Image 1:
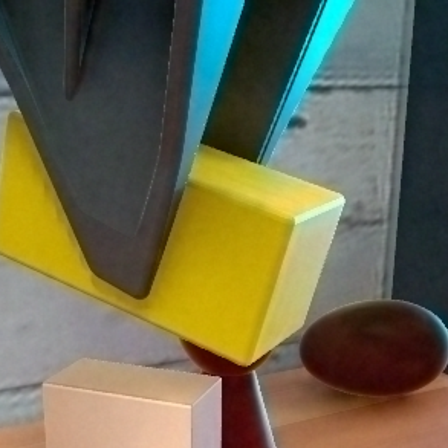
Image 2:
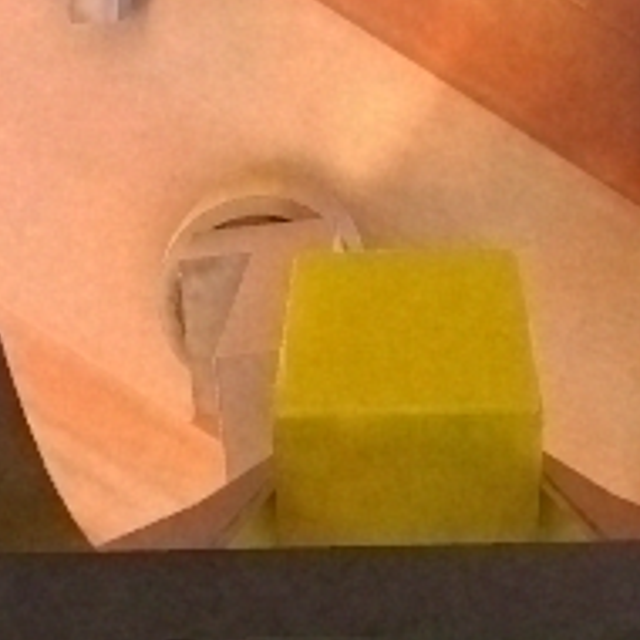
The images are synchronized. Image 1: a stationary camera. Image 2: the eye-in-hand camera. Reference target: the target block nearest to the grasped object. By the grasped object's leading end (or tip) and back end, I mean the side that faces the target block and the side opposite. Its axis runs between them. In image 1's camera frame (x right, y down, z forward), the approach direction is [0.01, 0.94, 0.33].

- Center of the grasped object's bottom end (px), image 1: (145, 289)
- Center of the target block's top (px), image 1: (130, 379)
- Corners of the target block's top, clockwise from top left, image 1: (38, 382), (79, 357), (221, 376), (191, 405)
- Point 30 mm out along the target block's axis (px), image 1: (126, 214)
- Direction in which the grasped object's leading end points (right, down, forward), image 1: [-0.23, 0.87, 0.44]
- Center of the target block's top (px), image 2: (272, 449)
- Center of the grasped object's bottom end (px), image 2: (407, 433)
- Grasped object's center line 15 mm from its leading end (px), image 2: (407, 527)
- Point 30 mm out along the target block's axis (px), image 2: (243, 585)
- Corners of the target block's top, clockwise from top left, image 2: (208, 356), (313, 343), (336, 542), (231, 555)
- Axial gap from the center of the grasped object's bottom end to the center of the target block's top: 11.5 mm
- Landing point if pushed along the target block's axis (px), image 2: (406, 392)
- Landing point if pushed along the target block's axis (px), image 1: (146, 343)
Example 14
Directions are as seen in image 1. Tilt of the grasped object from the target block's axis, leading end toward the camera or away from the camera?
Away
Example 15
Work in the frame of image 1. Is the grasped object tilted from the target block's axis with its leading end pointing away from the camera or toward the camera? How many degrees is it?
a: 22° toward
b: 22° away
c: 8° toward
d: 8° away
d
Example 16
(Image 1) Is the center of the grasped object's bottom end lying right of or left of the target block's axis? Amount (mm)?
Right, 3.2 mm
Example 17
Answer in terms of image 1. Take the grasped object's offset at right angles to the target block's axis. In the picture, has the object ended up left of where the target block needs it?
No
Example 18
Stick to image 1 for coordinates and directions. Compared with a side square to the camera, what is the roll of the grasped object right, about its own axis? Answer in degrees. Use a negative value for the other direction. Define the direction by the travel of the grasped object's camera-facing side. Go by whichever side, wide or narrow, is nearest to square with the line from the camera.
-26
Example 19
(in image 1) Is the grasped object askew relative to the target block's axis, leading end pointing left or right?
Left
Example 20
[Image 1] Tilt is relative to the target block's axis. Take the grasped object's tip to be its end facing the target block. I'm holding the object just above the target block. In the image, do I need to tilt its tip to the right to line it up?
Yes
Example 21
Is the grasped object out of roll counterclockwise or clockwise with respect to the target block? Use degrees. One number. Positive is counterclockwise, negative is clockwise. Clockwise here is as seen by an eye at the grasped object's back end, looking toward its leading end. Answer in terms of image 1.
-6
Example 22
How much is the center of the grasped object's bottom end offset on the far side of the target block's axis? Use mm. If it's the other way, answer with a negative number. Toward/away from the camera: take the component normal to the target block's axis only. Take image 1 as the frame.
21.0
